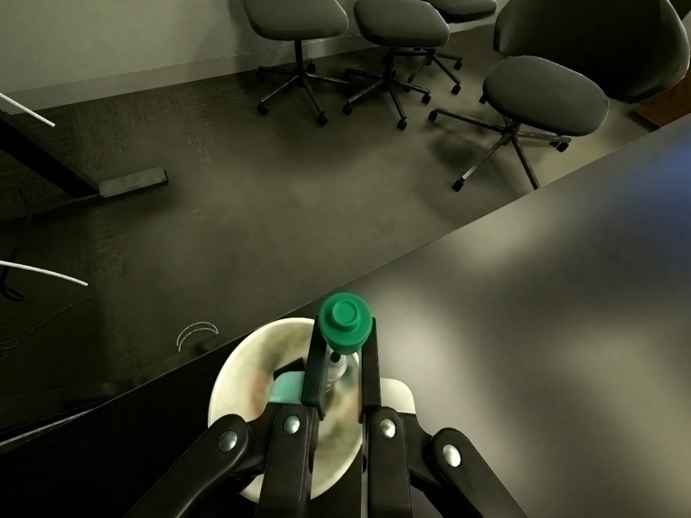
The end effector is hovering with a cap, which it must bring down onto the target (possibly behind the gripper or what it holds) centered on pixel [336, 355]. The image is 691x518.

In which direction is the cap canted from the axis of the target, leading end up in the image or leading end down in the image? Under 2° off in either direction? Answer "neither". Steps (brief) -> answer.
Leading end at [344, 334]
20 mm back along its center line: [345, 318]
If it were straight, that would be at [349, 326]
The difference has a component of 7.5 px up in the image
At about 2.92 px/mm, that's 7.5 / 2.92 = 2.6 mm
Its rear end leans asin(2.6 / 20) = 7° that way, so its leading end points down in the image
Answer: Down
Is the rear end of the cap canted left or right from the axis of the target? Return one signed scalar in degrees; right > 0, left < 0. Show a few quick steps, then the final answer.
Leading end at [344, 334]
20 mm back along its center line: [345, 318]
If it were straight, that would be at [349, 326]
The difference has a component of 4.3 px left
At about 2.85 px/mm, that's 4.3 / 2.85 = 1.5 mm
Its rear end leans asin(1.5 / 20) = 4° that way, so its leading end points right
Answer: -4
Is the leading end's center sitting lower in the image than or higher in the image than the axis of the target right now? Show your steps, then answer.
Leading end at [344, 334], target at [336, 355]
Gap along the axis ≈ 26.6 mm
Pushed straight on, it lands at [340, 342]
Its miss has a component of 13.0 px up in the image
Scale that way ≈ 2.06 px/mm
Offset = 13.0 / 2.06 = 6.3 mm
Answer: Higher
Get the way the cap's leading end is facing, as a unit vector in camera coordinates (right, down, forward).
[-0.01, 0.55, 0.83]
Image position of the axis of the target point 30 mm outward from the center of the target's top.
[340, 349]
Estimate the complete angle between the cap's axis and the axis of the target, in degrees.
9
